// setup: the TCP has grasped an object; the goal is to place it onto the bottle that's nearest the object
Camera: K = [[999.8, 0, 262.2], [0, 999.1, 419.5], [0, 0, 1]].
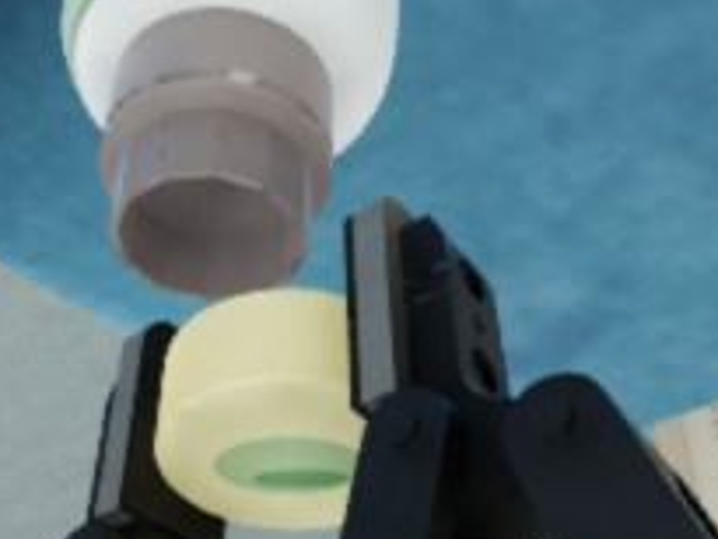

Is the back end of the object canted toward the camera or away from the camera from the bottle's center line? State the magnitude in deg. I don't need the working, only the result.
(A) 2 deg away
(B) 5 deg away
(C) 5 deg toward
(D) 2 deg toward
C
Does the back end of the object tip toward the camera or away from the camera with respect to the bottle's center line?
Toward
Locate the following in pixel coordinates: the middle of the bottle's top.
(209, 241)
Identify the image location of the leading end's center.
(292, 371)
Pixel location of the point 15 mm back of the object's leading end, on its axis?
(290, 449)
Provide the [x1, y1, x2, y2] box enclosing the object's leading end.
[165, 284, 420, 441]
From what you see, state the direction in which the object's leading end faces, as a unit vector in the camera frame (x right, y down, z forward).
[0.04, -0.81, 0.58]
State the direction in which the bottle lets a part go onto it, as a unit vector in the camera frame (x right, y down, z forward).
[0.05, -0.86, 0.50]
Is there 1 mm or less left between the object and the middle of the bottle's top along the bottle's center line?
No
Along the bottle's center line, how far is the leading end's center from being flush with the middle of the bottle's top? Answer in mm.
25.9 mm
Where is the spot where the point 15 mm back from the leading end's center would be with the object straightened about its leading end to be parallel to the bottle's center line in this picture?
(289, 454)
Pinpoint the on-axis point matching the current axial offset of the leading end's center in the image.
(196, 368)
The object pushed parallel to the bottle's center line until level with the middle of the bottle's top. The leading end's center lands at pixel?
(297, 243)
